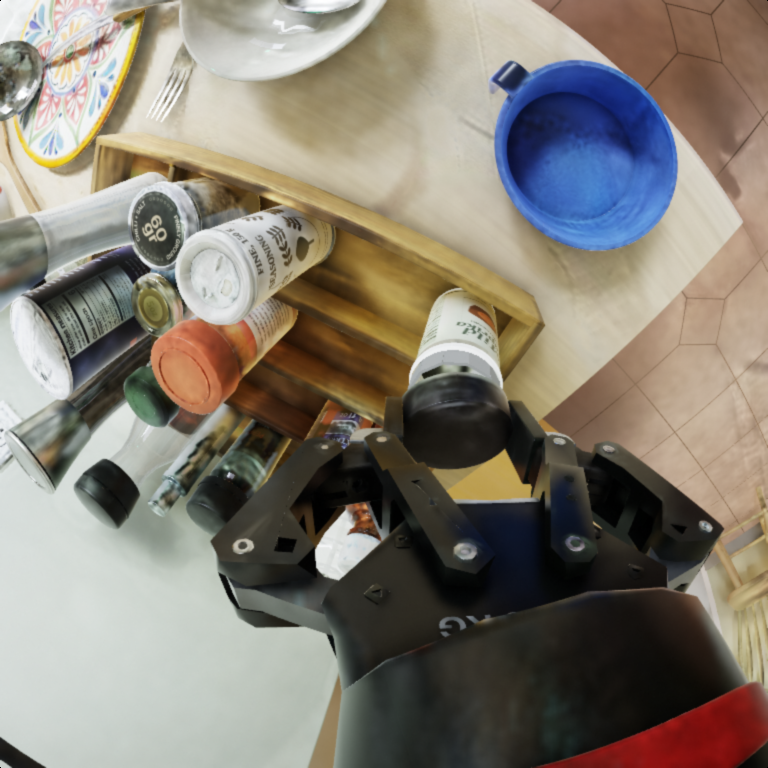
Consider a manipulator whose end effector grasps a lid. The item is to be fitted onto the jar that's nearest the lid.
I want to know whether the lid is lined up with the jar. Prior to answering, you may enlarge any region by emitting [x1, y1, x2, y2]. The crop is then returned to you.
[350, 330, 530, 510]
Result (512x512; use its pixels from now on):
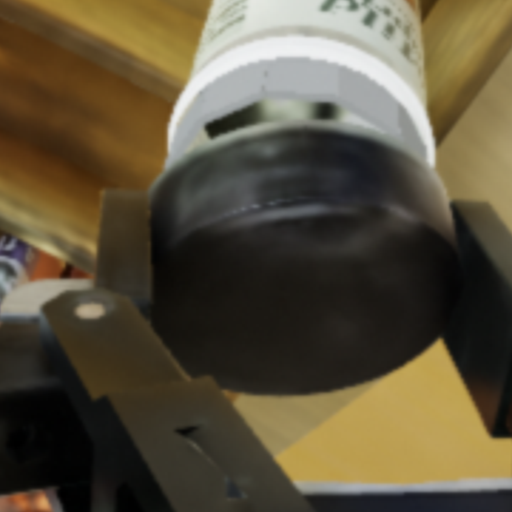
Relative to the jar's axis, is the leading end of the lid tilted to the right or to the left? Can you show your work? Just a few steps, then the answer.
Leading end at [292, 232]
10 mm back along its center line: [298, 281]
If it were straight, that would be at [288, 271]
The difference has a component of 11.5 px to the right
At about 6.42 px/mm, that's 11.5 / 6.42 = 1.8 mm
Its rear end leans asin(1.8 / 10) = 10° that way, so its leading end points to the left
Final answer: left
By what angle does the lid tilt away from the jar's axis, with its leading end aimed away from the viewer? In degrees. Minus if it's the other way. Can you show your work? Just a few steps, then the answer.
Leading end at [292, 232]
10 mm back along its center line: [298, 281]
If it were straight, that would be at [288, 271]
The difference has a component of 10.2 px away from the viewer
At about 4.97 px/mm, that's 10.2 / 4.97 = 2.1 mm
Its rear end leans asin(2.1 / 10) = 12° that way, so its leading end points toward the viewer
Final answer: -12
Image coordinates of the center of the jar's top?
[294, 207]
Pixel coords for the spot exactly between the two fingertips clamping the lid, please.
[290, 243]
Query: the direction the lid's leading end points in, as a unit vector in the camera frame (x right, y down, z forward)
[0.04, -0.71, 0.70]
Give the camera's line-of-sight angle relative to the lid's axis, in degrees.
50 degrees
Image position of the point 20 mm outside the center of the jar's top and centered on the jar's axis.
[284, 283]
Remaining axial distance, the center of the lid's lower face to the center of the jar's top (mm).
7.5 mm
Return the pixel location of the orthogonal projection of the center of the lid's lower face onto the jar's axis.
[290, 234]
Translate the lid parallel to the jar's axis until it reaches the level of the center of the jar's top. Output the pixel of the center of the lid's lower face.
[296, 205]
